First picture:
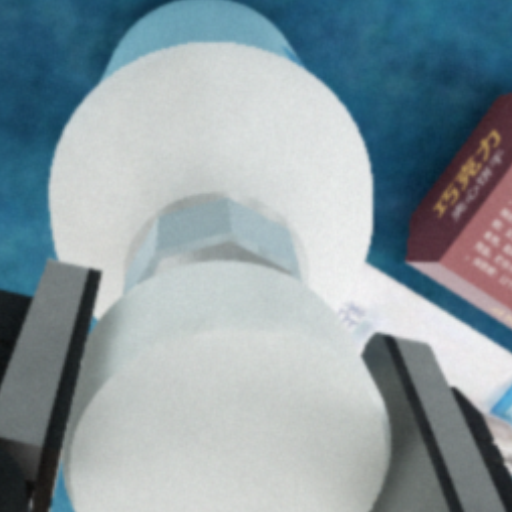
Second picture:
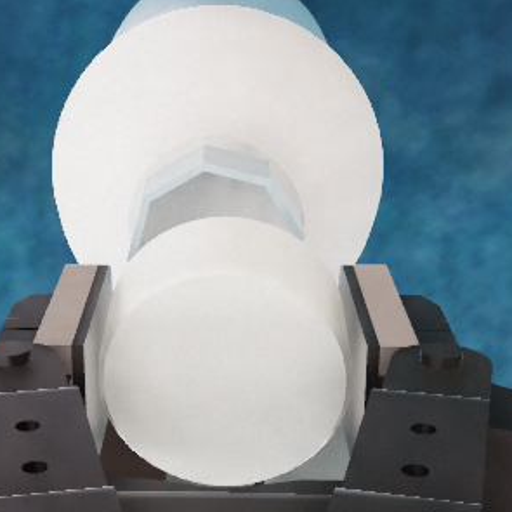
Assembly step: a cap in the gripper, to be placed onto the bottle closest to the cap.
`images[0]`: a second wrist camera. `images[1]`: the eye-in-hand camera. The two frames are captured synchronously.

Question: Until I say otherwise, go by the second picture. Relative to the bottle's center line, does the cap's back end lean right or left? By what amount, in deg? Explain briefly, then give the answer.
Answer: Leading end at (226, 326)
10 mm back along its center line: (224, 358)
If it were straight, that would be at (226, 351)
The difference has a component of 1.2 px left
At about 6.9 px/mm, that's 1.2 / 6.9 = 0.2 mm
Its back end leans asin(0.2 / 10) = 1° that way, so its leading end points right
Answer: Left, 1°

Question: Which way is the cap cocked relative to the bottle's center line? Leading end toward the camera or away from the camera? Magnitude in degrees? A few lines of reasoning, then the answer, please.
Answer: Leading end at (226, 326)
10 mm back along its center line: (224, 358)
If it were straight, that would be at (226, 351)
The difference has a component of 7.1 px away from the camera
At about 6.39 px/mm, that's 7.1 / 6.39 = 1.1 mm
Its back end leans asin(1.1 / 10) = 6° that way, so its leading end points toward the camera
Answer: Toward, 6°

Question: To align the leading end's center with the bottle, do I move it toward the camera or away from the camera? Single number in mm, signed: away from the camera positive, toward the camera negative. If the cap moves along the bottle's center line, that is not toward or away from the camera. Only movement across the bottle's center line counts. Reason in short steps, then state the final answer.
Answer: The second picture: leading end at (226, 326), bottle at (215, 249)
The first picture: leading end at (218, 396), bottle at (217, 321)
Let g be the gap along the axis, d the offset away from the second picture's camera, and s the offset to the right in the second picture
s ≈ 1.8 mm
In the second picture it looks 11.8 mm out along the axis: 0.3 g + 0.95 d - 0.01 s = 11.8
In the first picture it looks 9.4 mm out along the axis: 0.5 g - 0.83 d - 0.26 s = 9.4
Solving: g = 26.5 mm, d = 4.1 mm
Answer: -4.1

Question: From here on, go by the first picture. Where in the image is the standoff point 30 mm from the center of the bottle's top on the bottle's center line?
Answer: (223, 441)

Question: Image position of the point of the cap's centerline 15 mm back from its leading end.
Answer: (227, 462)

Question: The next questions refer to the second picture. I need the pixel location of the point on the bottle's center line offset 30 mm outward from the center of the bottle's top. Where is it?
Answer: (214, 309)

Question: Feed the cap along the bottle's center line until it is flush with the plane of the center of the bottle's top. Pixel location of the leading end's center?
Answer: (225, 271)

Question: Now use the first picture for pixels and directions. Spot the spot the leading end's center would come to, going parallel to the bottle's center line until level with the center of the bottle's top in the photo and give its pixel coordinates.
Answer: (213, 296)

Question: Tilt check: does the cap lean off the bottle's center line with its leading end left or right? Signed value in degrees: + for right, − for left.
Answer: -3
